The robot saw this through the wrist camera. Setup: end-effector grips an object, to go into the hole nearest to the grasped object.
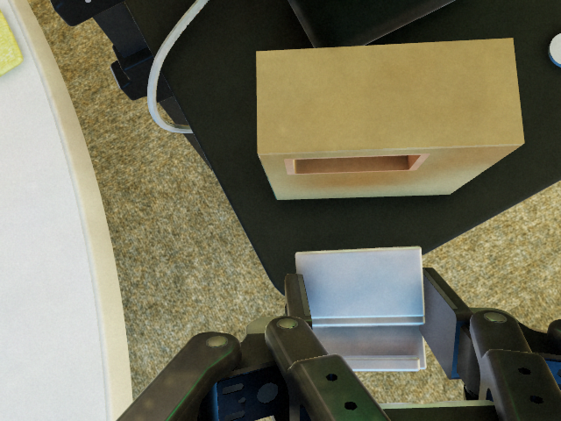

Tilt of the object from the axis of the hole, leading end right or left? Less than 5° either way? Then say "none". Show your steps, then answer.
Leading end at (357, 250)
30 mm back along its center line: (362, 335)
If it were straight, that would be at (361, 335)
The difference has a component of 1.2 px right
At about 2.88 px/mm, that's 1.2 / 2.88 = 0.4 mm
Its tail end leans asin(0.4 / 30) = 1° that way, so its leading end points left
Answer: none
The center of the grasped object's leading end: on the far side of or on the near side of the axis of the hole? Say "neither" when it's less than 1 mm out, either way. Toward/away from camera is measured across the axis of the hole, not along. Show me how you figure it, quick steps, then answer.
Leading end at (357, 250), hole at (353, 164)
Gap along the axis ≈ 31.0 mm
Pushed straight in, it lands at (353, 167)
Its miss has a component of 2.7 px to the far side
Scale that way ≈ 0.68 px/mm
Offset = 2.7 / 0.68 = 4.0 mm
Answer: far side
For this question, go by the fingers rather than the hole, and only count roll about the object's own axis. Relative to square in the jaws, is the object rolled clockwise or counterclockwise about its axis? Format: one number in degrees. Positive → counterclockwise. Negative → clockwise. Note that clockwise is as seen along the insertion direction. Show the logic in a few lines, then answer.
Across its leading end, its midline runs from (298, 253) to (418, 247)
Square in the fingers, that would run from (298, 252) to (416, 248)
So it's rolled about 12° counterclockwise
Answer: 12
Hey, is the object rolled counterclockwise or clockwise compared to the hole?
counterclockwise
